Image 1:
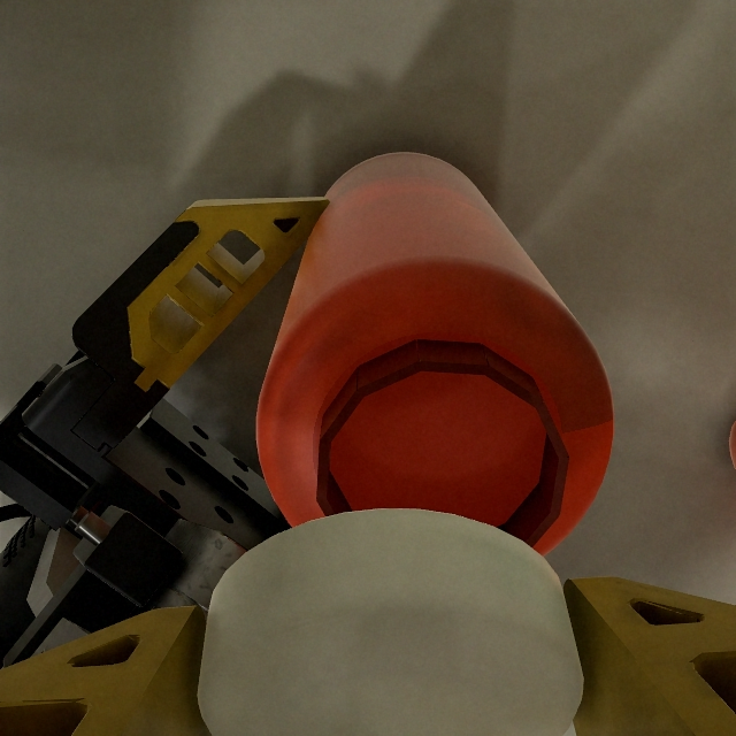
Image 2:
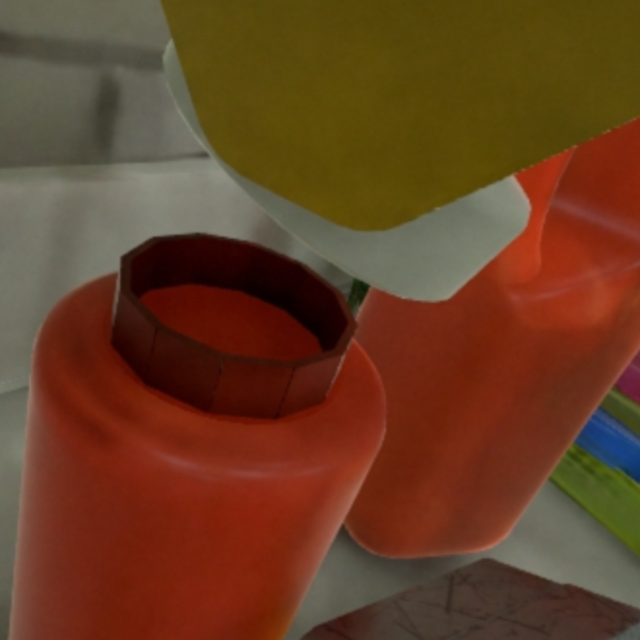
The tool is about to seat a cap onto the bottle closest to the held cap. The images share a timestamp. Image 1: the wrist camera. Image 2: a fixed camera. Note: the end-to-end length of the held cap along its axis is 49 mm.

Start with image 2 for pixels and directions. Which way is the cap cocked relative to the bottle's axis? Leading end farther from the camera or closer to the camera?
Farther
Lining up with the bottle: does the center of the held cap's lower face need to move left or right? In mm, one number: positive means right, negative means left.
-4.9
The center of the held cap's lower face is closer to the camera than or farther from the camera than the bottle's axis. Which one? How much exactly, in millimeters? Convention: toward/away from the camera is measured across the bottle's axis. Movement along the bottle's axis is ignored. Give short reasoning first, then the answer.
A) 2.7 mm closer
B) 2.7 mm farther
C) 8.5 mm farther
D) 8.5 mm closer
Image 2: leading end at [317, 172], bottle at [240, 290]
Image 1: leading end at [386, 614], bottle at [441, 478]
Let g be the gap along the axis, d the offset away from image 2's camera, and s the offset to the right in image 2
s ≈ 4.9 mm
In image 2 it looks 15.0 mm out along the axis: 0.88 g + 0.48 d - 0.01 s = 15.0
In image 1 it looks -8.5 mm across the axis (right is positive): 1.0 d - 0.01 s = -8.5
Solving: g = 21.7 mm, d = -8.5 mm
Final answer: D
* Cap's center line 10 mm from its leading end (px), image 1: [390, 697]
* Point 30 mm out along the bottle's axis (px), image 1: [461, 614]
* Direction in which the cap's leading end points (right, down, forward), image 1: [-0.02, -0.66, 0.75]
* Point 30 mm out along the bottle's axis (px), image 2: [302, 71]
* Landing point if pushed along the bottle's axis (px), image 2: [265, 331]
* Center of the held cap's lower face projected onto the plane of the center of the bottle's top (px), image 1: [384, 517]
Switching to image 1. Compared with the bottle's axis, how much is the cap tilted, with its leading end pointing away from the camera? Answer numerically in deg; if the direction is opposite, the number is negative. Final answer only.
-21
